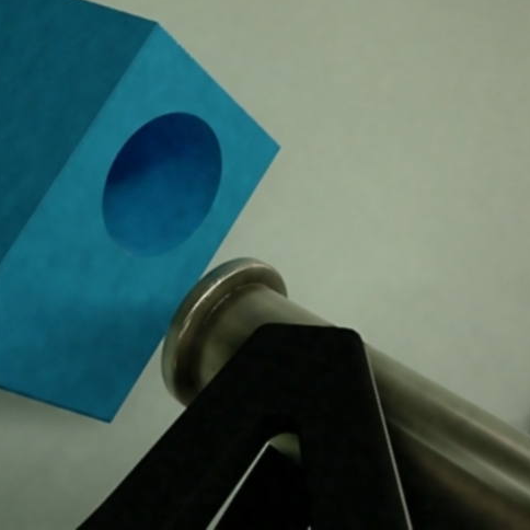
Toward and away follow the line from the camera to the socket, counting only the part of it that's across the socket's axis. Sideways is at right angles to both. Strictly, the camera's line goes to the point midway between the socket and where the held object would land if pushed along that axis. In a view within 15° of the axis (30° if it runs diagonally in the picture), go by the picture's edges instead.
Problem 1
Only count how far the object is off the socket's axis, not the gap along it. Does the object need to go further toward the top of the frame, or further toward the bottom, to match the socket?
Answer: Further toward the top
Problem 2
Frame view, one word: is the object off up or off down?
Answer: down
